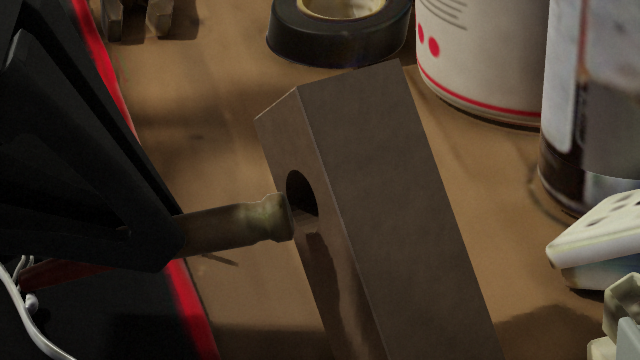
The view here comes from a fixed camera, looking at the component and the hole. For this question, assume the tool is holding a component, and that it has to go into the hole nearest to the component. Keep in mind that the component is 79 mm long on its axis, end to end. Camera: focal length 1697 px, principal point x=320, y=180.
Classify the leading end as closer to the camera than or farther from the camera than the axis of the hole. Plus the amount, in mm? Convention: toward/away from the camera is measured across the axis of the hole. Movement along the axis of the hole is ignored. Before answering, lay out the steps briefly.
Leading end at x=290, y=214, hole at x=302, y=202
Gap along the axis ≈ 5.9 mm
Pushed straight in, it lands at x=309, y=209
Its miss has a component of 4.9 px closer to the camera
Scale that way ≈ 1.36 px/mm
Offset = 4.9 / 1.36 = 3.6 mm
Final answer: 3.6 mm closer
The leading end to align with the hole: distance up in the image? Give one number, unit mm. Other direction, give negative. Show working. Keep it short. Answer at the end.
Leading end at x=290, y=214, hole at x=302, y=202
Gap along the axis ≈ 5.9 mm
Pushed straight in, it lands at x=309, y=209
Its miss has a component of 8.7 px down in the image
Scale that way ≈ 3.55 px/mm
Offset = 8.7 / 3.55 = 2.5 mm
Final answer: +2.5
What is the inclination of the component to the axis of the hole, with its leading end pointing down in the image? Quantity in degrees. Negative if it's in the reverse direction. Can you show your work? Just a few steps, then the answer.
Leading end at x=290, y=214
50 mm back along its center line: x=117, y=254
If it were straight, that would be at x=124, y=266
The difference has a component of 13.8 px up in the image
At about 3.65 px/mm, that's 13.8 / 3.65 = 3.8 mm
Its rear end leans asin(3.8 / 50) = 4° that way, so its leading end points down in the image
Final answer: +4
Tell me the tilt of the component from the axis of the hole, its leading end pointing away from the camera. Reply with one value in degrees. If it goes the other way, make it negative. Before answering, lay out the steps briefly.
If it were straight, the component would be seen about 68° from end-on
It's seen about 95° from end-on
Its rear end leans 95 - 68 = 27° farther from the camera, so its leading end points closer to the camera
Final answer: -27
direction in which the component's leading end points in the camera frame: [0.97, -0.22, -0.07]
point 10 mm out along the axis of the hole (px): x=270, y=211
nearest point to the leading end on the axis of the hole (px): x=283, y=208
